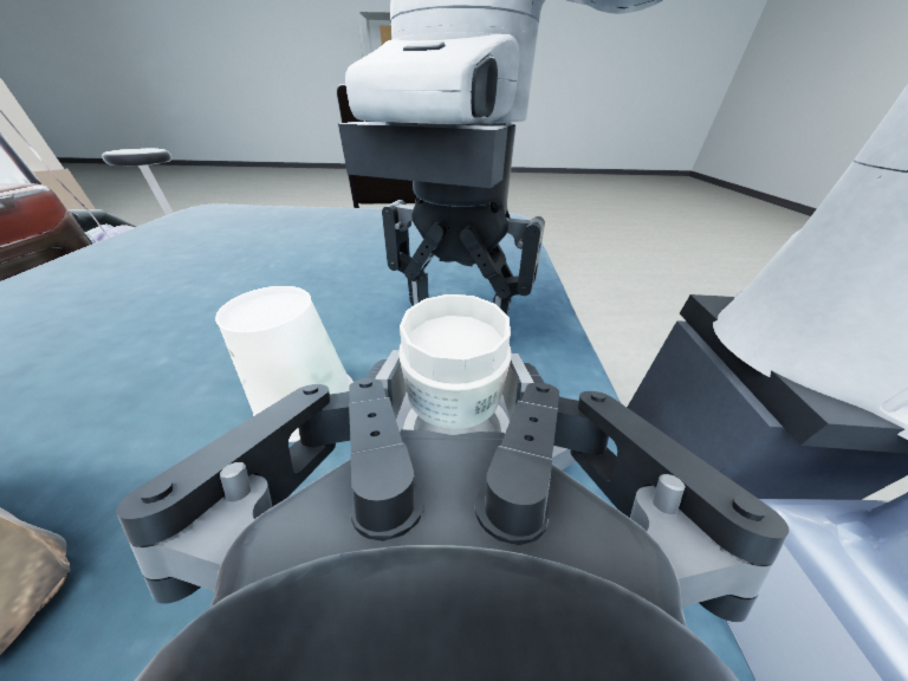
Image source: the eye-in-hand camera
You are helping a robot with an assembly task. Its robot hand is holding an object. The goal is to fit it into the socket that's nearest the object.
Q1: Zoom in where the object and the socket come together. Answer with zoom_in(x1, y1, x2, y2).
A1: zoom_in(350, 310, 590, 550)
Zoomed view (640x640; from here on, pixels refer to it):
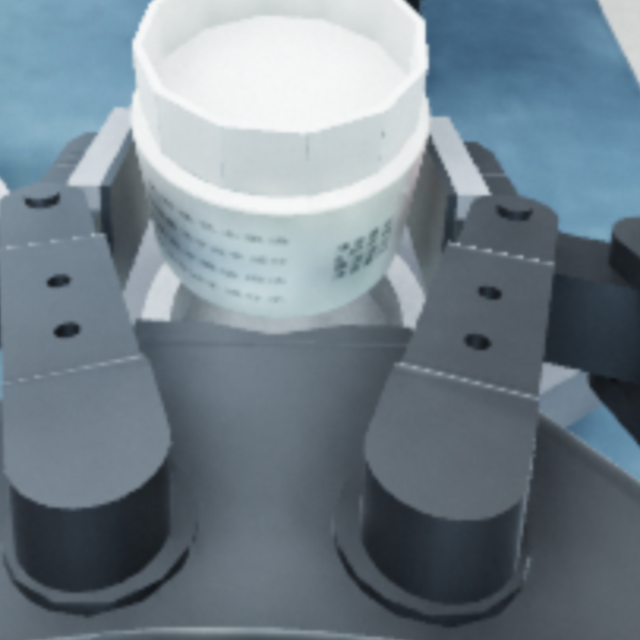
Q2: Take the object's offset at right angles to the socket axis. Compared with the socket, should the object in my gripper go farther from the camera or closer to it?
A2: It should go farther from the camera.
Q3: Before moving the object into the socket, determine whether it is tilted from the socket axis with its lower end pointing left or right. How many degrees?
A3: 0 deg
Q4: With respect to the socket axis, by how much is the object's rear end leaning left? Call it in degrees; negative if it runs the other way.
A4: 0
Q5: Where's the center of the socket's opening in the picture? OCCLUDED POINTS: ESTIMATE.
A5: [286, 314]
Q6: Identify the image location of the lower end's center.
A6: [278, 215]
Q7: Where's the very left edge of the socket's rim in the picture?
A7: [170, 310]
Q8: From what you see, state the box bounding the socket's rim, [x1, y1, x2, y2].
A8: [170, 226, 403, 425]
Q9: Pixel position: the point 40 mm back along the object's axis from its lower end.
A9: [281, 53]
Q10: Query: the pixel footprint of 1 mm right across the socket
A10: 4.3
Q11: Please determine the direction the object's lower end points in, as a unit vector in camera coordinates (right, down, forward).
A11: [-0.01, 0.78, 0.63]
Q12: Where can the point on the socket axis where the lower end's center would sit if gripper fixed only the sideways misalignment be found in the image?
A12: [290, 200]
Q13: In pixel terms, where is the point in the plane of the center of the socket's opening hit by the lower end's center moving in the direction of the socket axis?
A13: [275, 330]
